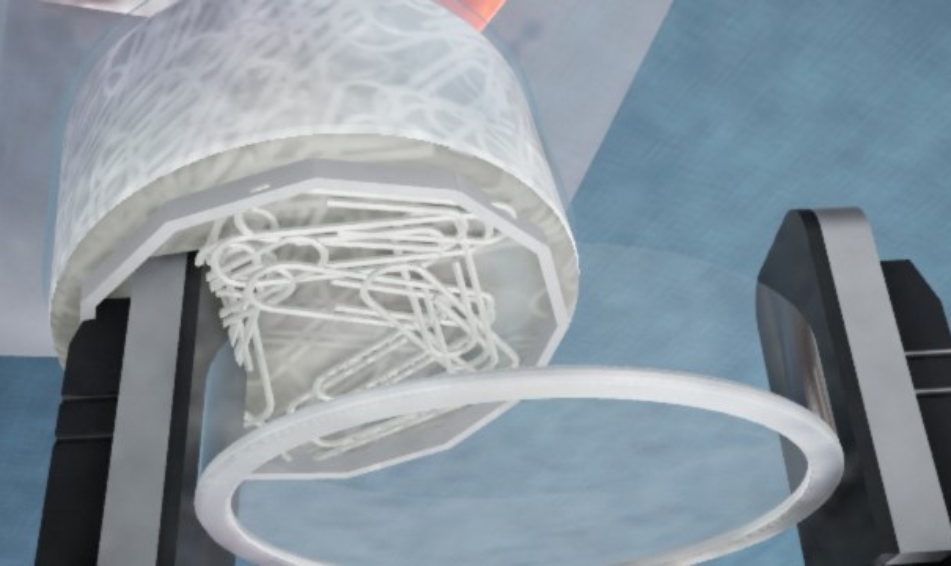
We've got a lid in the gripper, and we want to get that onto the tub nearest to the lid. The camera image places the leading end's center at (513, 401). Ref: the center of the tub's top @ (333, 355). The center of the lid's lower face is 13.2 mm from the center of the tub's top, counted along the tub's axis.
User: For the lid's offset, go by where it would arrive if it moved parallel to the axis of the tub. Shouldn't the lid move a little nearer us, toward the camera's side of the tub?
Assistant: No
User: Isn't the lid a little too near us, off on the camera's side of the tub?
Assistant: Yes
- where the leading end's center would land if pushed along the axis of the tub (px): (488, 303)
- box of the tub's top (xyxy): [76, 181, 566, 480]
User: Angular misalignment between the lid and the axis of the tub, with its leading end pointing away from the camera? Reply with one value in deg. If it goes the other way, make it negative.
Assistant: -9
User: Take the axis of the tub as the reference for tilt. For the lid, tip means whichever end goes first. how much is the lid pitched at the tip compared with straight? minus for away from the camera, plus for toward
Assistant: +9°
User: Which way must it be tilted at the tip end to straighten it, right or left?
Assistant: left
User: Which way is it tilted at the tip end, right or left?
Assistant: right
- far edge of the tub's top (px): (368, 474)
